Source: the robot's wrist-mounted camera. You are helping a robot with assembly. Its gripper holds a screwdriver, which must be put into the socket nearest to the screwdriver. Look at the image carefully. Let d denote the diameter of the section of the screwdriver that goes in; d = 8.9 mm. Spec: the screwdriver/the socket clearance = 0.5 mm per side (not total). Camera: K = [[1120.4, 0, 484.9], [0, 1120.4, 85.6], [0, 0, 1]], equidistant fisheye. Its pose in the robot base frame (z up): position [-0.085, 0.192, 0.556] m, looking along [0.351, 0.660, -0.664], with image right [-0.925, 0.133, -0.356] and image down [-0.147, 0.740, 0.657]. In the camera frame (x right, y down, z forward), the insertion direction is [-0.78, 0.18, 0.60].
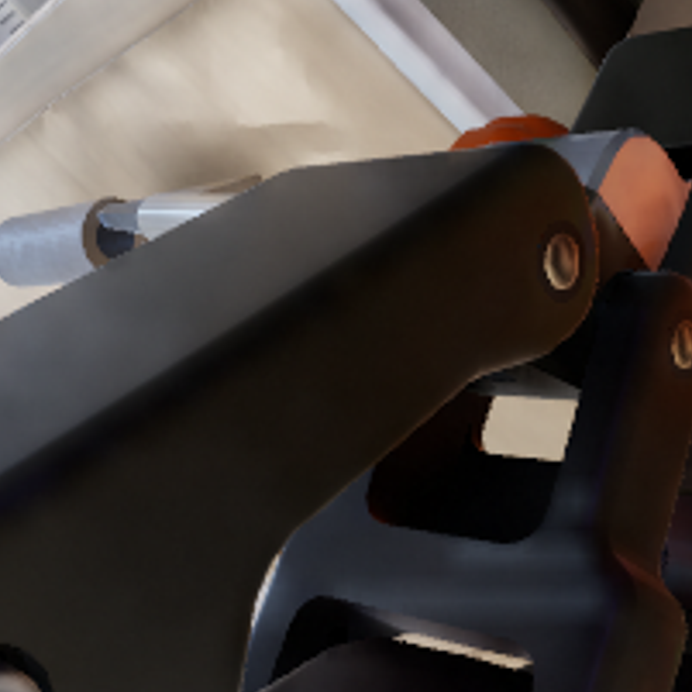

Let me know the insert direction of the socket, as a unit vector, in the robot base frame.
[0.90, 0.43, 0.00]
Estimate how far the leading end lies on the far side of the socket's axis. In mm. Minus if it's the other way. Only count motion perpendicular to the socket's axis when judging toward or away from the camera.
-3.8
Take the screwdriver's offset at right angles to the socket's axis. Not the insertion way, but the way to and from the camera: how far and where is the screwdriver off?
3.8 mm too close to the camera
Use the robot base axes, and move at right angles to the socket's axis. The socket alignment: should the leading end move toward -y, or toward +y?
+y
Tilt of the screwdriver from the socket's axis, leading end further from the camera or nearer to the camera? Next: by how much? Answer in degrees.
Further, 3 deg
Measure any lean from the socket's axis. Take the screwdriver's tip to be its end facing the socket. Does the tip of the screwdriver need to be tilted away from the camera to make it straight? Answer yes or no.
no
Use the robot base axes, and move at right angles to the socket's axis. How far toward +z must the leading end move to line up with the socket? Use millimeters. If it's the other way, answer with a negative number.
0.1
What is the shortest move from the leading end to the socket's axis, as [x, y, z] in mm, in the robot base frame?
[-2.7, 5.7, 0.1]
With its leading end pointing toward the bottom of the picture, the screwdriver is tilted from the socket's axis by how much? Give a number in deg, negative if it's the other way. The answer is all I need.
-6
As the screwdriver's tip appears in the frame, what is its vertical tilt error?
Tip tilted up
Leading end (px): [101, 215]
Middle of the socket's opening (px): [115, 237]
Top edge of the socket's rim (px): [111, 214]
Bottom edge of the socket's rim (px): [119, 260]
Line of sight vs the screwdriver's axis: 30 deg
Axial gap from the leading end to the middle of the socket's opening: 1.8 mm
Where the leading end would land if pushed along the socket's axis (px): [96, 216]
